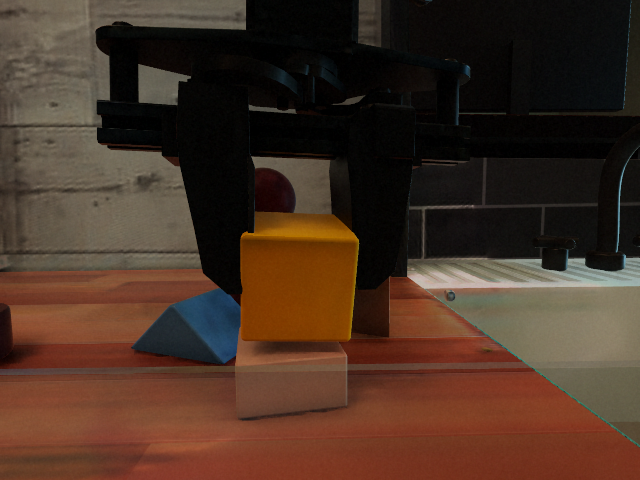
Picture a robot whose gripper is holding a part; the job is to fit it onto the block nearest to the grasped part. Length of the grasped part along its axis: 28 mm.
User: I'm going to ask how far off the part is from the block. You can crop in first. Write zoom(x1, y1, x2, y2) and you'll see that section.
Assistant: zoom(150, 160, 410, 420)
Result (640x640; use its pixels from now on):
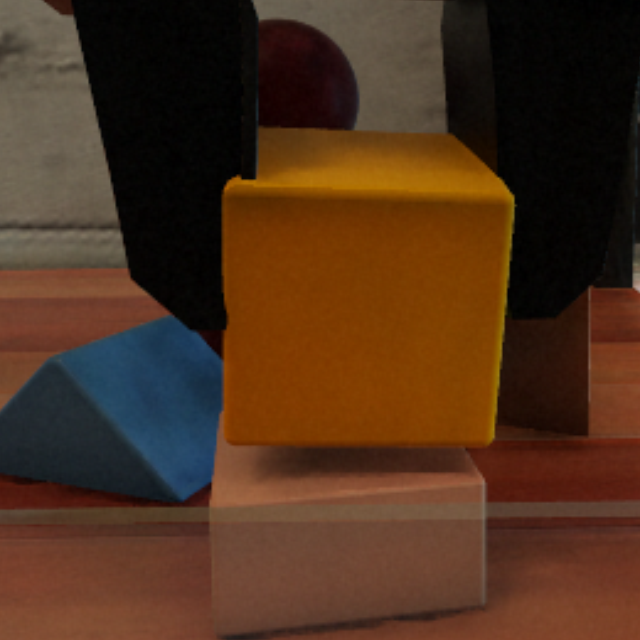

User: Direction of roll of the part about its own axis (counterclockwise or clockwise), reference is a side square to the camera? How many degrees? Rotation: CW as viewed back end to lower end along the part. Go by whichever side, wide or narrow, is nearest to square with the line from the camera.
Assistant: 2 degrees counterclockwise

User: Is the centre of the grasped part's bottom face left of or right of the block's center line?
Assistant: Right

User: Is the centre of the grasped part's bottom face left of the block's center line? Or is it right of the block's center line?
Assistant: Right

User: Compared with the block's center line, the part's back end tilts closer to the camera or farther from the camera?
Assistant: Closer

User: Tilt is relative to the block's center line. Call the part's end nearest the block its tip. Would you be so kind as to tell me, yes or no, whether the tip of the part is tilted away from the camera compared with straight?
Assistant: Yes

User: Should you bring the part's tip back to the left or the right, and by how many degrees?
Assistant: The right, 3°

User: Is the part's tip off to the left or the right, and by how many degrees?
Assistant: The left, 3°

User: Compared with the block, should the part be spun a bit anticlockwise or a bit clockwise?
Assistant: anticlockwise

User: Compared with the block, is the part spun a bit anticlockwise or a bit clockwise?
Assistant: clockwise

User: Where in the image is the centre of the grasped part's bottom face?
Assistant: (357, 385)

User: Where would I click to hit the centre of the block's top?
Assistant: (338, 440)

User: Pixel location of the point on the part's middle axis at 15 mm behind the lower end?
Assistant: (362, 267)

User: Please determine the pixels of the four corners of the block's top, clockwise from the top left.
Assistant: (218, 409), (433, 394), (488, 479), (207, 504)

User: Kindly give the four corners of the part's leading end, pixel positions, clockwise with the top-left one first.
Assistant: (249, 333), (459, 337), (494, 451), (222, 450)

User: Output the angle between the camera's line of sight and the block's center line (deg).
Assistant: 69

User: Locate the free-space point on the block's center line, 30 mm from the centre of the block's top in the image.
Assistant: (334, 185)

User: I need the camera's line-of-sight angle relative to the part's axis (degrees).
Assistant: 62

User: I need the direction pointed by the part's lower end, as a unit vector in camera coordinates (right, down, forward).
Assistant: [-0.06, 0.96, 0.27]

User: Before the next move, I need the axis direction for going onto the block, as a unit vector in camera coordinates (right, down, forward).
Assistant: [0.01, 1.00, 0.09]

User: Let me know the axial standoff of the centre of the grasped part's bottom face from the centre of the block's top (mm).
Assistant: 6

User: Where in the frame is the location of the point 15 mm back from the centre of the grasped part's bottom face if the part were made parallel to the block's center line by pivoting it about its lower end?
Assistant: (355, 261)

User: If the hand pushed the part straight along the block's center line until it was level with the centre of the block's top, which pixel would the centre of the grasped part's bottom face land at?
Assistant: (358, 433)

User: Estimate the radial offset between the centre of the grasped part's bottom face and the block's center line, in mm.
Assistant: 3
